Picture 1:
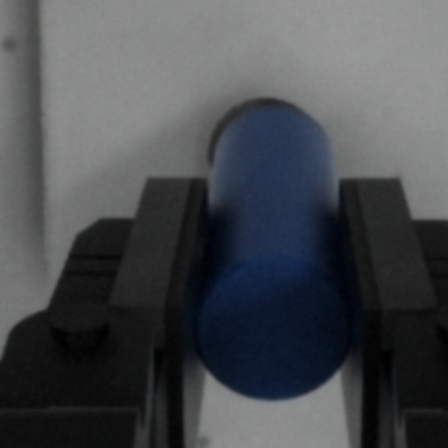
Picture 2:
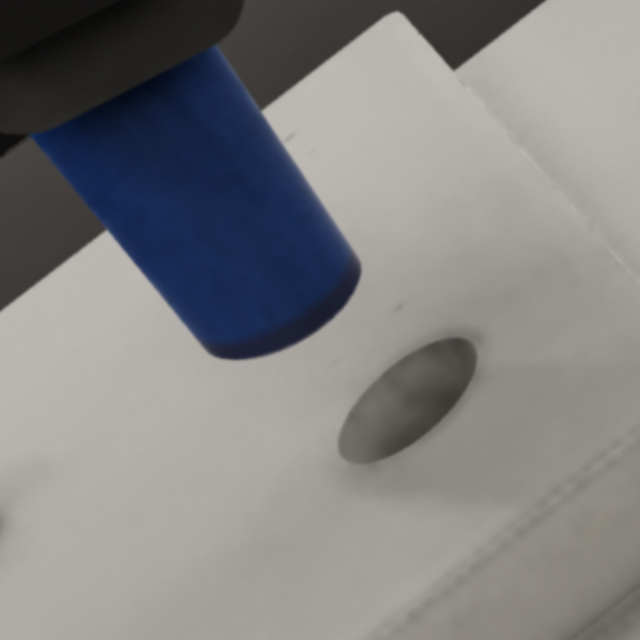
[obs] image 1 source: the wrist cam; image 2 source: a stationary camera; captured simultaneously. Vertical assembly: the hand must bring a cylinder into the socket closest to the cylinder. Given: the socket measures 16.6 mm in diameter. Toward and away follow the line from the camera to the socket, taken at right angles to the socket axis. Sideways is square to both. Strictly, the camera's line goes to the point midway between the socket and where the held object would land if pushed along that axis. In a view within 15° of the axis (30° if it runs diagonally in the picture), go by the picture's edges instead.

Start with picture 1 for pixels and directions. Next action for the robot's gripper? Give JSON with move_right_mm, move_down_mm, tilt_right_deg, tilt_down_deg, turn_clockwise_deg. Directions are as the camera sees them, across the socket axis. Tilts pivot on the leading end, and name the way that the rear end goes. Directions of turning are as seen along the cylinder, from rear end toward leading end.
{"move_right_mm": 0.1, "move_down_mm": 2.0, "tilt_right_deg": 5, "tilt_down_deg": -9, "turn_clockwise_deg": 0}
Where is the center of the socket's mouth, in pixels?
(265, 155)
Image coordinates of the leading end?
(274, 159)
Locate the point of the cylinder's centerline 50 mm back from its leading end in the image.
(273, 330)
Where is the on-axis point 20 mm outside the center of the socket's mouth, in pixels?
(278, 182)
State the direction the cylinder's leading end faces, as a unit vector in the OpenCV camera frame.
[0.01, -0.28, 0.96]
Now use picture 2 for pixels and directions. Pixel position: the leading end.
(284, 305)
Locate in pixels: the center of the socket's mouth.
(406, 398)
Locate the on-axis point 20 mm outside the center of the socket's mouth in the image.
(253, 243)
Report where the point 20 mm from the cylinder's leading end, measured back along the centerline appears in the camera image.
(140, 110)
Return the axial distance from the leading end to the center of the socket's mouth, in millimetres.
14.1 mm
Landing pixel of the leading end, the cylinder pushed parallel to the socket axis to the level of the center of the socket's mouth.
(390, 411)
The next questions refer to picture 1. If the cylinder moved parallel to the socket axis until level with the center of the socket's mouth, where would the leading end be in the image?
(265, 142)
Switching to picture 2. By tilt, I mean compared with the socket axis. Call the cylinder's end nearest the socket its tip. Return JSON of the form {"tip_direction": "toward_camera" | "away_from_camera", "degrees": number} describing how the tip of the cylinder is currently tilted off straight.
{"tip_direction": "away_from_camera", "degrees": 6.9}
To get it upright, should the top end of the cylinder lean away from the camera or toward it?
away
